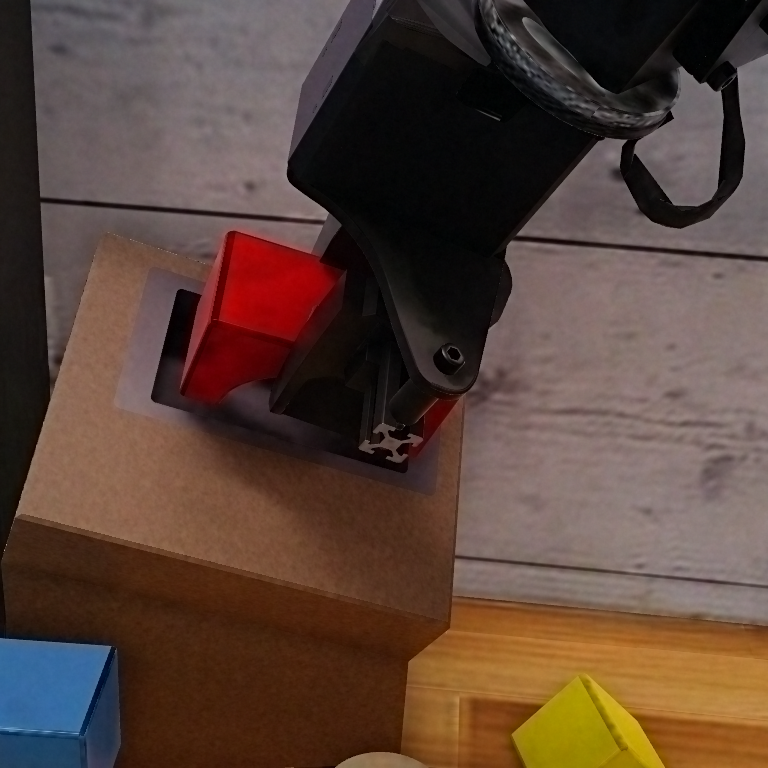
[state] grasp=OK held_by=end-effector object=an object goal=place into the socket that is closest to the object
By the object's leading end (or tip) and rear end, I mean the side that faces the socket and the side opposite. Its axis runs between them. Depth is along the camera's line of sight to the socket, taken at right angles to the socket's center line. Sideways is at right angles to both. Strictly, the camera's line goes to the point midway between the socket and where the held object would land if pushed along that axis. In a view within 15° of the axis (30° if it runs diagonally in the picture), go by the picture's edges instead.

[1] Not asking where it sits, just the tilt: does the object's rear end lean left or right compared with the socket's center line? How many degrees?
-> 2° left
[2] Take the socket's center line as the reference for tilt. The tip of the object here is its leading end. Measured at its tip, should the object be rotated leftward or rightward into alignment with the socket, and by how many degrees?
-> Leftward, 2°
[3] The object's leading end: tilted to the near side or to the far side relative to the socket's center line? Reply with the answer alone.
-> Near side
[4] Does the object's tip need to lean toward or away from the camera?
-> It needs to lean away from the camera.
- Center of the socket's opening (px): [291, 380]
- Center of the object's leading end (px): [306, 380]
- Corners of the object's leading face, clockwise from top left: [197, 302], [422, 367], [417, 459], [178, 395]
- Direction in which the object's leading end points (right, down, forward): [-0.36, 0.55, 0.75]
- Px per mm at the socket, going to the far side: 3.2
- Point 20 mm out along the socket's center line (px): [318, 338]
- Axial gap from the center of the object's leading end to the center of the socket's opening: 2.6 mm
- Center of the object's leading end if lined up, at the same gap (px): [295, 375]
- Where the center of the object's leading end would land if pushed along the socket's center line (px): [303, 385]
